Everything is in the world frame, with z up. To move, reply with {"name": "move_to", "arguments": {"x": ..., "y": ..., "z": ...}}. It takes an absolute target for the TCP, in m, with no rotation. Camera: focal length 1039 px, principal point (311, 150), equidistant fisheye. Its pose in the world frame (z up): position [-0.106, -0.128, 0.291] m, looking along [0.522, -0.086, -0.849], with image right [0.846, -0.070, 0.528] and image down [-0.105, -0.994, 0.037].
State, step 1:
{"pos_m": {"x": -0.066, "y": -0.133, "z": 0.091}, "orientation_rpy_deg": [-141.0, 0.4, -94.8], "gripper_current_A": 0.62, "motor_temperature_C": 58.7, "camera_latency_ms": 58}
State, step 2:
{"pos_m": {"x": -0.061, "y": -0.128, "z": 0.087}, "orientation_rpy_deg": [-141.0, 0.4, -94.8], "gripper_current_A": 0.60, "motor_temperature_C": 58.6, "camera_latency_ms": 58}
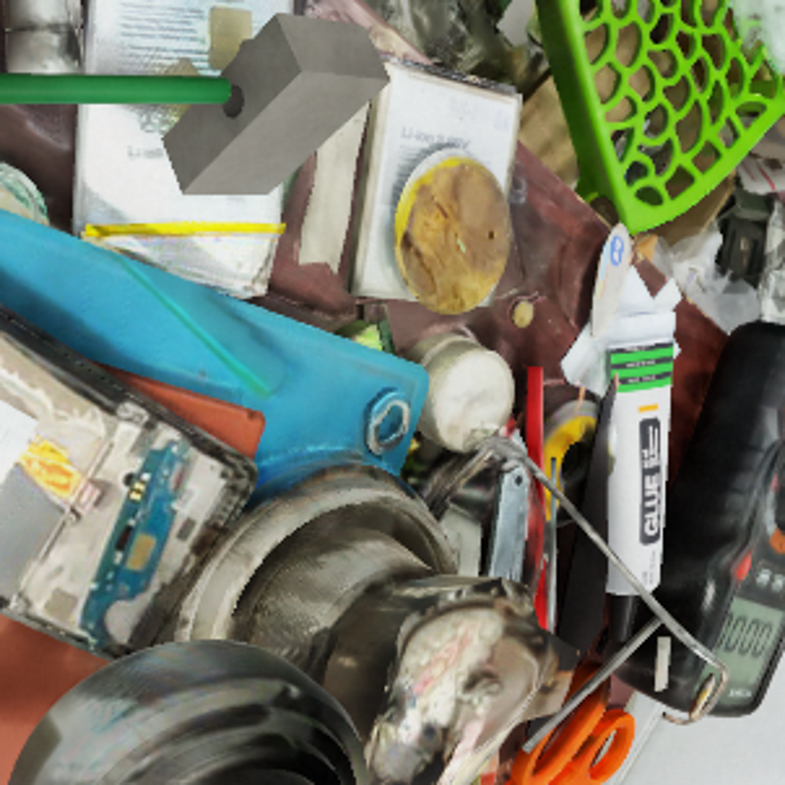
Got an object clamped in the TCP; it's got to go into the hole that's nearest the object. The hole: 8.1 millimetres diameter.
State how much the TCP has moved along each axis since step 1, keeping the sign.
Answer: {"x": 0.005, "y": 0.005, "z": -0.004}
